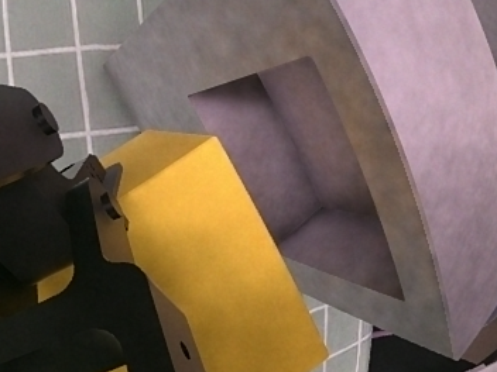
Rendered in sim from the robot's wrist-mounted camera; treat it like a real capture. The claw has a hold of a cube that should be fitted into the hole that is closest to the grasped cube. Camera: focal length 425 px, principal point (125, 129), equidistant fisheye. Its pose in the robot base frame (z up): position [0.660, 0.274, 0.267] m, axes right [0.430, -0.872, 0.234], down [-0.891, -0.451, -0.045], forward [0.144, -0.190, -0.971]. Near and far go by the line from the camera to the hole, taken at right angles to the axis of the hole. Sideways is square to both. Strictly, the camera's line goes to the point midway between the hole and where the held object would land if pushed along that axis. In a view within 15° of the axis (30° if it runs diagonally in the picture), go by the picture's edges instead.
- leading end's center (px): (230, 229)
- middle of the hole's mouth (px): (286, 184)
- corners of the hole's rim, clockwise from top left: (187, 95), (310, 54), (408, 302), (271, 252)
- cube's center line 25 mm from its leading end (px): (161, 275)
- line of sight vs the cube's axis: 79°
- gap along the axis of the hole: 20.9 mm
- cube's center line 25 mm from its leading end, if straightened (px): (163, 276)
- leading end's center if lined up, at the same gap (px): (234, 223)
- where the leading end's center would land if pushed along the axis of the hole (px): (279, 191)
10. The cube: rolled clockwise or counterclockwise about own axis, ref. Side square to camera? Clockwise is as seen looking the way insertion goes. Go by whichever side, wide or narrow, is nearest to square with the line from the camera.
clockwise
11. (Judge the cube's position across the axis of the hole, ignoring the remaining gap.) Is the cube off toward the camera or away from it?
away
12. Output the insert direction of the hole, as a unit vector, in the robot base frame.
[0.84, -0.54, 0.00]
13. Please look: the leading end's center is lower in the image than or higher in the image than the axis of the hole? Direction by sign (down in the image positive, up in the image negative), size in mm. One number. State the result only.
0.6
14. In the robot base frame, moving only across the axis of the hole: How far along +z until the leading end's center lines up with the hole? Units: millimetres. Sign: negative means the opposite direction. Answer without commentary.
5.8
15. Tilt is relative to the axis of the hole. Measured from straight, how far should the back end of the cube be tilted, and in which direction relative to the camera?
6°, toward the camera
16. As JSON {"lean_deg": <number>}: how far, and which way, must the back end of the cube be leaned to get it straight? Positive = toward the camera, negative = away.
{"lean_deg": 6}
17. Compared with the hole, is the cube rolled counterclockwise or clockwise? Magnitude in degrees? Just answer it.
clockwise, 1°
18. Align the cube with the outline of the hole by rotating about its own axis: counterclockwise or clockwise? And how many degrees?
counterclockwise, 1°
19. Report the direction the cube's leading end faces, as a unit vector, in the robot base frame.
[0.85, -0.52, 0.11]
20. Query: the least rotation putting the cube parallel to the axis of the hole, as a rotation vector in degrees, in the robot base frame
[3, 5, -1]
